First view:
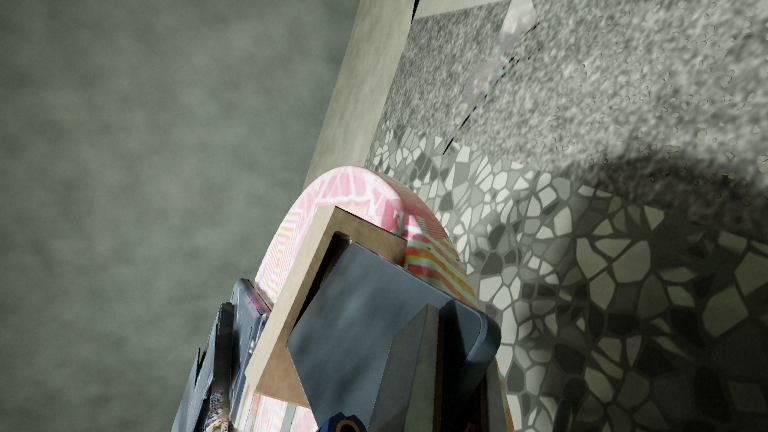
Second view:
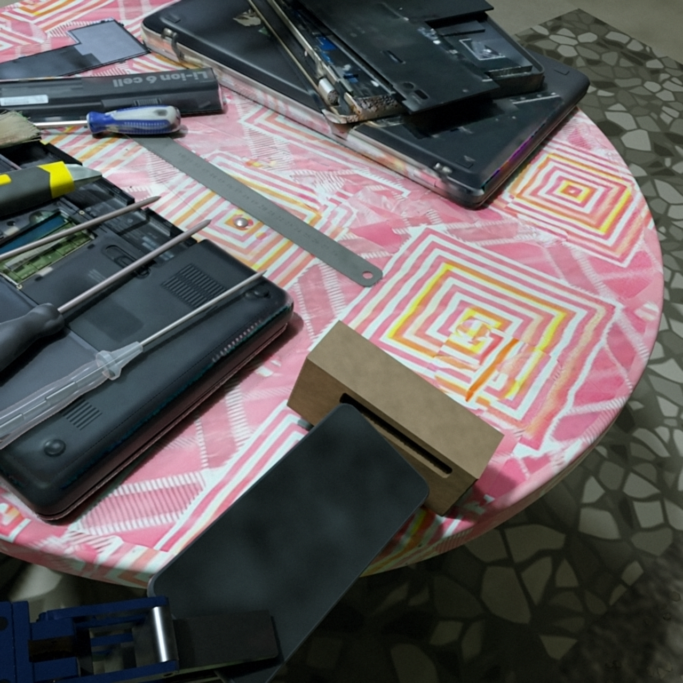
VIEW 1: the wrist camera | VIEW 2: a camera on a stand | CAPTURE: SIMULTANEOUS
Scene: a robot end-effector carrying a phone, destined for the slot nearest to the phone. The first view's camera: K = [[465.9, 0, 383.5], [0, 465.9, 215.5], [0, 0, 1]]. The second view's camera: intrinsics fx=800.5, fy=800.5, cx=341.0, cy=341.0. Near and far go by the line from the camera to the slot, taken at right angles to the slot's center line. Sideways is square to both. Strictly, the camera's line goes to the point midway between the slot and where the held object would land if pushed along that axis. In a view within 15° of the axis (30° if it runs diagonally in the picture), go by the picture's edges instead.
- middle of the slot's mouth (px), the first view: (319, 291)
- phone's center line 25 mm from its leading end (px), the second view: (363, 470)
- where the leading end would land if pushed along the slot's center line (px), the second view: (394, 435)
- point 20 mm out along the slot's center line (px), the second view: (378, 458)
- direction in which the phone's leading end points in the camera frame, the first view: [-0.33, -0.10, 0.94]
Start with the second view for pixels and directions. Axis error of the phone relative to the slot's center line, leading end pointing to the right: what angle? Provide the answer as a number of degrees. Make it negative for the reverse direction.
7
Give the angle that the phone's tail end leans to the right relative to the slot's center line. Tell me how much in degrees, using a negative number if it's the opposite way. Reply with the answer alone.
-7
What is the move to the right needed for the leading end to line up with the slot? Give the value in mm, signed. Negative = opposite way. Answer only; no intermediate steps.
0
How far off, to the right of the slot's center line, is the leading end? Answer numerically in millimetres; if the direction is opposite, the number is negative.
0
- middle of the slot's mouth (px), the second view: (394, 435)
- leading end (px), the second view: (388, 444)
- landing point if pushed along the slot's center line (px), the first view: (319, 291)
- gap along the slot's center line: 8 mm
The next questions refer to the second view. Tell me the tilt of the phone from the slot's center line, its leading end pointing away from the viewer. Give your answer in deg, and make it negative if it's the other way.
2
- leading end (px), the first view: (323, 293)
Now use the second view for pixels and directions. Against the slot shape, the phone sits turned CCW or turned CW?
CW
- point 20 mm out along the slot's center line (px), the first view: (329, 296)
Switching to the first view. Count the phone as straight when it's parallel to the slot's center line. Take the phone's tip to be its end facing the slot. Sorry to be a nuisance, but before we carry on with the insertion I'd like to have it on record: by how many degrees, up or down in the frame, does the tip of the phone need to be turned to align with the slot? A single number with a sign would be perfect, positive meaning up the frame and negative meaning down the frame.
-7°
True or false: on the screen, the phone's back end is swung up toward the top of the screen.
False
